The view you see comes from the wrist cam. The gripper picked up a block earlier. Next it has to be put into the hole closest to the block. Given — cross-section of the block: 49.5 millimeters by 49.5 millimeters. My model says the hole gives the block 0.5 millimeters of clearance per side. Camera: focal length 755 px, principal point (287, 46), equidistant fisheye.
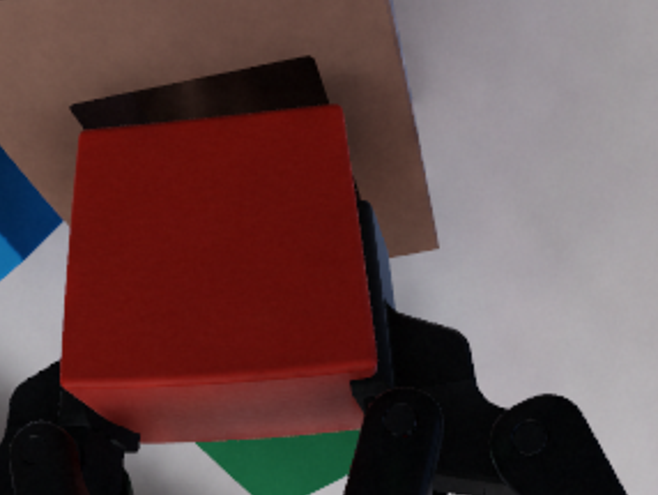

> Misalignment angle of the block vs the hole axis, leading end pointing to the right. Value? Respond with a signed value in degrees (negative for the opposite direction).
-3

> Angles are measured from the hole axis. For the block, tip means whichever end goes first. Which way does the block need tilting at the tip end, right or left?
Right

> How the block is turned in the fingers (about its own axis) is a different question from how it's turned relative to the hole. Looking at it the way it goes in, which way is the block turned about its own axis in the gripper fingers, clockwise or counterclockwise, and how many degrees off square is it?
11° clockwise

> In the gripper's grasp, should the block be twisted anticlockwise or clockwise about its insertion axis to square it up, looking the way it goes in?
Anticlockwise

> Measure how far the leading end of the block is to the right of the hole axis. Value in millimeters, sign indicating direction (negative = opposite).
+0.5

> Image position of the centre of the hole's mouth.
(224, 158)

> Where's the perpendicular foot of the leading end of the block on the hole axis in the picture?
(224, 181)

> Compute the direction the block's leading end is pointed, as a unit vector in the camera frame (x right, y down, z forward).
[-0.07, -0.76, 0.65]

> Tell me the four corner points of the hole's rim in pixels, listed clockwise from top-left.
(66, 105), (313, 54), (361, 201), (160, 234)

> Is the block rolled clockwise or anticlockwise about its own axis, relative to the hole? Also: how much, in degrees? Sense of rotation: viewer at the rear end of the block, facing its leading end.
9° clockwise

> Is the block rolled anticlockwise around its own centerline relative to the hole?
No

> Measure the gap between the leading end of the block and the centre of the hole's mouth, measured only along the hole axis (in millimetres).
6.1

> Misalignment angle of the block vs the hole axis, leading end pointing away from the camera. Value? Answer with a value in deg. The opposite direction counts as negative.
-5

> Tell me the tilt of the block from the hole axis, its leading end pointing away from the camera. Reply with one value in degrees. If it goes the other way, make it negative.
-5

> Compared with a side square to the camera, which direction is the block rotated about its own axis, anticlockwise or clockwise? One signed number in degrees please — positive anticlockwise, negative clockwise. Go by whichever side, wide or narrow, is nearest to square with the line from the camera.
+8

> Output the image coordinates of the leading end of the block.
(227, 181)

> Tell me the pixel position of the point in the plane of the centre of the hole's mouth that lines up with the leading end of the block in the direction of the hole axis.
(227, 158)

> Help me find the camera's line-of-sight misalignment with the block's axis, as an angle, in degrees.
60
